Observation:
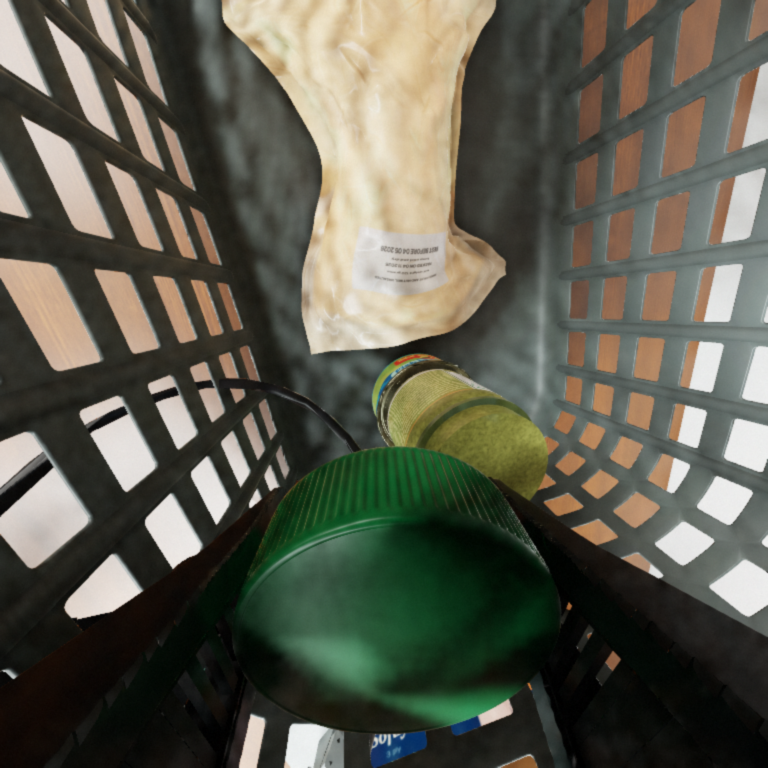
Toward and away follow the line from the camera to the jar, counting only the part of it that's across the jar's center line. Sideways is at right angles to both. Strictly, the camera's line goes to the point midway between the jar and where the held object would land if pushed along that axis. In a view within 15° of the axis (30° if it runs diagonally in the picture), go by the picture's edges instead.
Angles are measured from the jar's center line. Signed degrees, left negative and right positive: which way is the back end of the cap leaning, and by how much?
-8°
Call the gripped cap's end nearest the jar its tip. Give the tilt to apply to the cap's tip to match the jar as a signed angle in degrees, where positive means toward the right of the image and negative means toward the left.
-8°
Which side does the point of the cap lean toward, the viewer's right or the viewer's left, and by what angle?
The viewer's right, 8°
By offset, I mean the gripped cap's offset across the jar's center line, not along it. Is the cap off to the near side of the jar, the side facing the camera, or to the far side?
near
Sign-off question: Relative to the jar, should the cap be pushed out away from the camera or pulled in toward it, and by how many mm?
Out away from the camera, 33.0 mm
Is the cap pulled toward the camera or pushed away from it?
pulled
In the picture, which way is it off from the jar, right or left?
left
